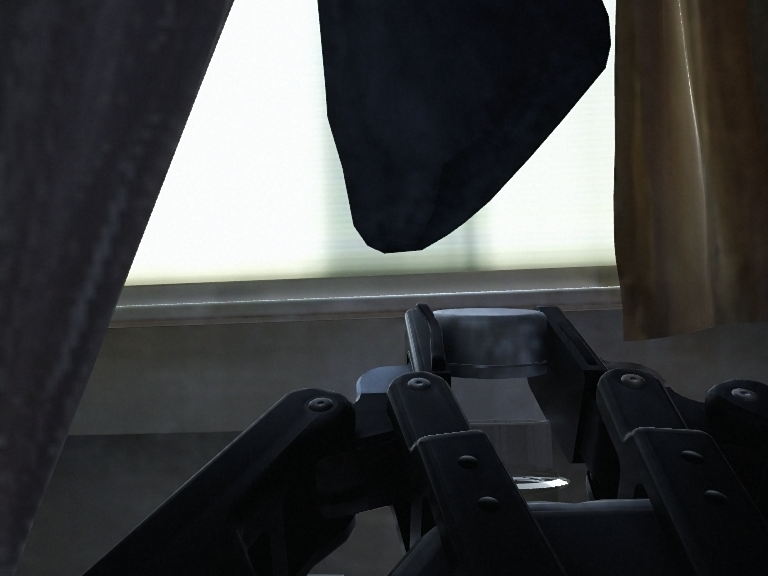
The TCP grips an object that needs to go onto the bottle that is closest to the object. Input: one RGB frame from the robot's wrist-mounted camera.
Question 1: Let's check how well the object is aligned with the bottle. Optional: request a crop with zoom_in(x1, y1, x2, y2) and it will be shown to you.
zoom_in(360, 270, 570, 480)
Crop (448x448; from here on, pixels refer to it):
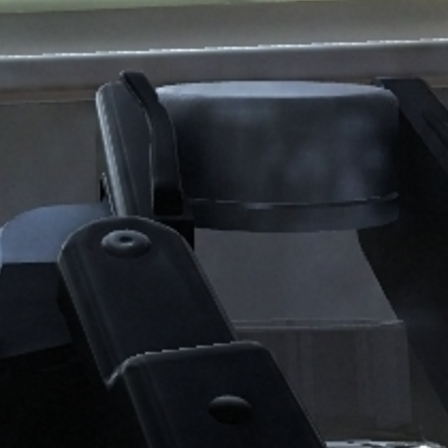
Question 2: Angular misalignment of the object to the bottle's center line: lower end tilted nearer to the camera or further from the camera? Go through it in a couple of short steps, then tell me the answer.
If it were straight, the object would be seen about 92° from end-on
It's seen about 81° from end-on
Its top leans 92 - 81 = 11° nearer to the camera, so its lower end points further from the camera
=> Further
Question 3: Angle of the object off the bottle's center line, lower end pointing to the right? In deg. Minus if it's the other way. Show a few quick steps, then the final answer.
Lower end at (270, 212)
10 mm back along its center line: (270, 124)
If it were straight, that would be at (266, 124)
The difference has a component of 3.6 px to the right
At about 8.87 px/mm, that's 3.6 / 8.87 = 0.4 mm
Its top leans asin(0.4 / 10) = 2° that way, so its lower end points to the left
=> -2
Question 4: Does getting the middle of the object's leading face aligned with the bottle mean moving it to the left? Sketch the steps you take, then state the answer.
Lower end at (270, 212), bottle at (297, 322)
Gap along the axis ≈ 12.1 mm
Pushed straight on, it lands at (275, 321)
Its miss has a component of 22.3 px to the left
Scale that way ≈ 9.14 px/mm
Offset = 22.3 / 9.14 = 2.4 mm
=> No
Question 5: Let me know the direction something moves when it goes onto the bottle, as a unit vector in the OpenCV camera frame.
[0.02, 0.99, -0.15]
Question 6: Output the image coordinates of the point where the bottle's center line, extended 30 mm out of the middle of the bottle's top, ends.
(285, 51)
